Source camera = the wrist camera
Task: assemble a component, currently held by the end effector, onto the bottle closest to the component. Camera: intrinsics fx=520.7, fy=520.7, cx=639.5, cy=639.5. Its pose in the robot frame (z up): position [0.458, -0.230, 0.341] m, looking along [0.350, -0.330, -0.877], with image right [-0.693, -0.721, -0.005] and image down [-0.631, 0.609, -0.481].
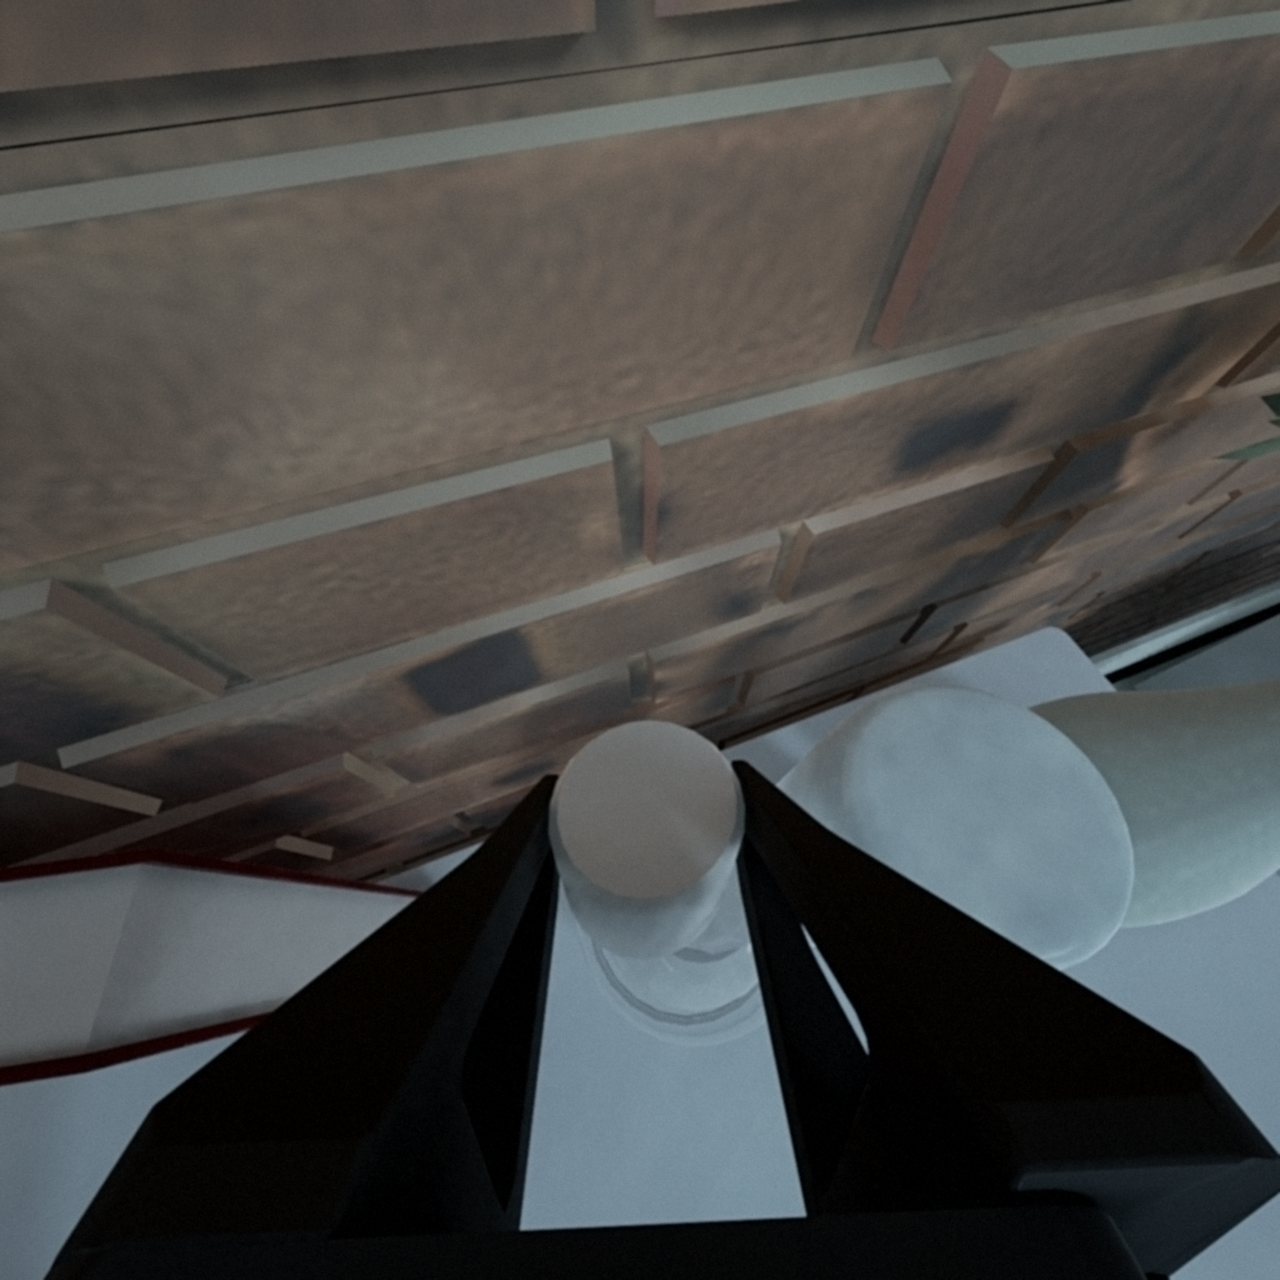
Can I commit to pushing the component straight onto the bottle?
Not yet. Swing the component's rear end 14° down in the image, pivoting on its leading end. Move the component 0.016 m right and 0.002 m down in the image. Then guide it straight on.
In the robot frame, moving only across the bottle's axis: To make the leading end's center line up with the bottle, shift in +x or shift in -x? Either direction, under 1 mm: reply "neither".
-x
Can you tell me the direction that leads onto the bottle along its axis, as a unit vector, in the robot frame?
[0.00, 0.00, -1.00]
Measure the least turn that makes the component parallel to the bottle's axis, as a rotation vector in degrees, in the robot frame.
[-10, -10, 0]
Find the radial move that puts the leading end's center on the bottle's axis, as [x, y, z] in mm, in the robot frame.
[-12.4, -10.1, 0.0]
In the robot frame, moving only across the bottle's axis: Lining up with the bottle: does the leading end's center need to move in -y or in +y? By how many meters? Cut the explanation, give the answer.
-y, 0.010 m
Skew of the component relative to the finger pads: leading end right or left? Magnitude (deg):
0°
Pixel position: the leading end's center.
(646, 861)
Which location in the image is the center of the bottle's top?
(711, 876)
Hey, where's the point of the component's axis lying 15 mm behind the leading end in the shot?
(646, 833)
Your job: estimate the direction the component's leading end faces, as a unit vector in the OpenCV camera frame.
[0.00, 0.68, 0.73]
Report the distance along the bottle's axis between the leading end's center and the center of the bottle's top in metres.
Hard to tell when looking along the axis: roughly 0.004 to 0.019 m. A look from the side would settle it.
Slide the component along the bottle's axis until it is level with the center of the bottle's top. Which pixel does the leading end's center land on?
(645, 867)
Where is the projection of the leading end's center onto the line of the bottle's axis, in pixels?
(718, 870)
